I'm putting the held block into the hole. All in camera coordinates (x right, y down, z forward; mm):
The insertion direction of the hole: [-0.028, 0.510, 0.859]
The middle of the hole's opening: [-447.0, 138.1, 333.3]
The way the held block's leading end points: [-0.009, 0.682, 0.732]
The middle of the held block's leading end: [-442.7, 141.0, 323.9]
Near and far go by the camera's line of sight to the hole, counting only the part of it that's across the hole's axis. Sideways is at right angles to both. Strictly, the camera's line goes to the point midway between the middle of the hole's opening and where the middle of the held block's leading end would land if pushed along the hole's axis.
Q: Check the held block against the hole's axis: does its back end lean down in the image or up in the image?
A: Up
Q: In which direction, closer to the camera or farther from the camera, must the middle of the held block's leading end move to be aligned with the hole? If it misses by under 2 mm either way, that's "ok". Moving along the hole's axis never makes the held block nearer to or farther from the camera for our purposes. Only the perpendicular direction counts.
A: Farther
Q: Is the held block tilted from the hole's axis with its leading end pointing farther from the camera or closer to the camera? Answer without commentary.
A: Closer
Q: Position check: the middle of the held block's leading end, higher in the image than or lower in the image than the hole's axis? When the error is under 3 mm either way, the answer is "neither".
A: Lower
